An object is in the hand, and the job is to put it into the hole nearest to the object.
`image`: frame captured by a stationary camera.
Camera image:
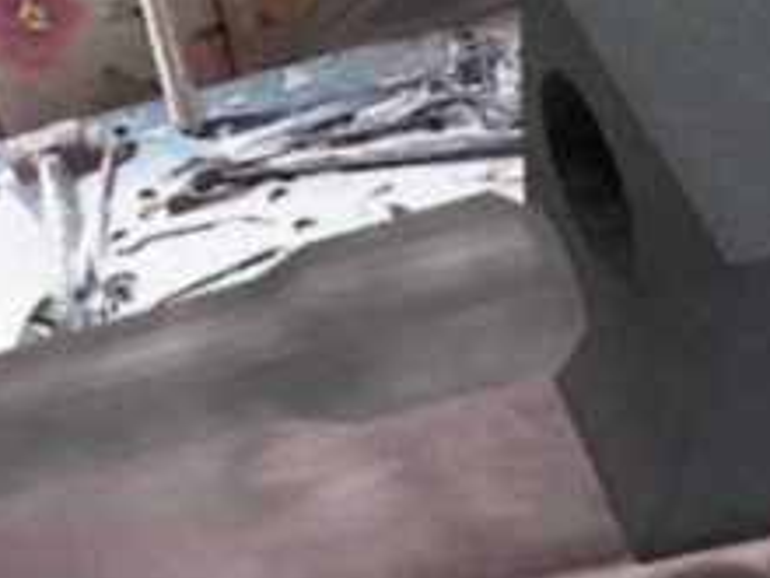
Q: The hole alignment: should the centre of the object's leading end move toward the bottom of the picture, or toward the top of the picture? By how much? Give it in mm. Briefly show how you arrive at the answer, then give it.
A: Leading end at (558, 270), hole at (584, 174)
Gap along the axis ≈ 4.4 mm
Pushed straight in, it lands at (616, 254)
Its miss has a component of 85.7 px toward the bottom of the picture
Scale that way ≈ 13.1 px/mm
Offset = 85.7 / 13.1 = 6.5 mm
Final answer: Up, 6.5 mm

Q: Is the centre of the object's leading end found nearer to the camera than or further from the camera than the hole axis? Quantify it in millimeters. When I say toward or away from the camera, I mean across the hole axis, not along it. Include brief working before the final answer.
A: Leading end at (558, 270), hole at (584, 174)
Gap along the axis ≈ 4.4 mm
Pushed straight in, it lands at (616, 254)
Its miss has a component of 2.6 px nearer to the camera
Scale that way ≈ 3.41 px/mm
Offset = 2.6 / 3.41 = 0.8 mm
Final answer: Nearer, 0.8 mm

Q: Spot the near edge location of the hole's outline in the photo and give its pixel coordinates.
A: (615, 160)

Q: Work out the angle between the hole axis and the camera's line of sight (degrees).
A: 76°

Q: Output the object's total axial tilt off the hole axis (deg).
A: 0°
